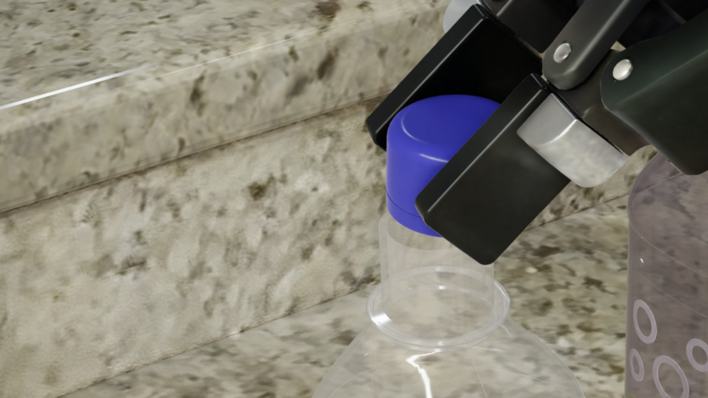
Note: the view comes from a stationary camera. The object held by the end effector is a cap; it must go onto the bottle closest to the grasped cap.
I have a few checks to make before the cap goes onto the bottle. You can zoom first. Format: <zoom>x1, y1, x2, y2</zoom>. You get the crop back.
<zoom>350, 60, 610, 320</zoom>
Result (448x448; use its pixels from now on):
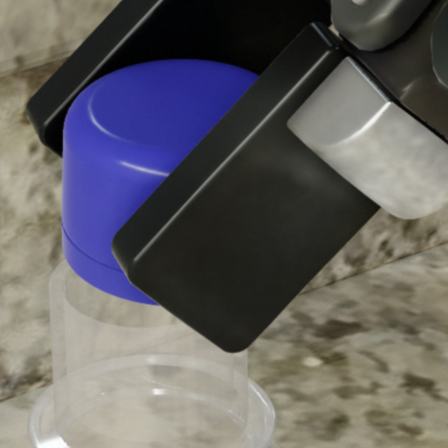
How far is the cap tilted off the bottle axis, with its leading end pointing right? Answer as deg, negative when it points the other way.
-1.0
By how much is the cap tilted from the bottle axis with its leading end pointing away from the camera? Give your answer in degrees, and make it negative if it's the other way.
1.6
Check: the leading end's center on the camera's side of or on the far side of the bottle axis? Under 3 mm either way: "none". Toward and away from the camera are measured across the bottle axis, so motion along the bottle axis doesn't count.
camera's side
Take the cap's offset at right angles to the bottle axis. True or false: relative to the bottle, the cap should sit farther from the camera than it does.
True
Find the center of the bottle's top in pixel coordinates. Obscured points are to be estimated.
[147, 283]
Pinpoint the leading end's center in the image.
[181, 244]
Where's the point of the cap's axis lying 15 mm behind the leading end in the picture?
[181, 139]
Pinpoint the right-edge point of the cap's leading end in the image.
[301, 242]
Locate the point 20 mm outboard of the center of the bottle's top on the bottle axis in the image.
[142, 145]
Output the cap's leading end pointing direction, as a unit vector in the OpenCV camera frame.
[0.03, 0.85, 0.52]
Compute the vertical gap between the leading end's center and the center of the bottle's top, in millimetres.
8.5 mm
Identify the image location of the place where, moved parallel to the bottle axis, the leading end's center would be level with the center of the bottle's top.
[183, 302]
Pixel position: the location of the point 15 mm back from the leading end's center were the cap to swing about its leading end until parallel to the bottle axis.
[178, 138]
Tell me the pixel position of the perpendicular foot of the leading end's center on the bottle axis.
[145, 225]
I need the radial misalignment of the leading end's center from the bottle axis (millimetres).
6.7 mm
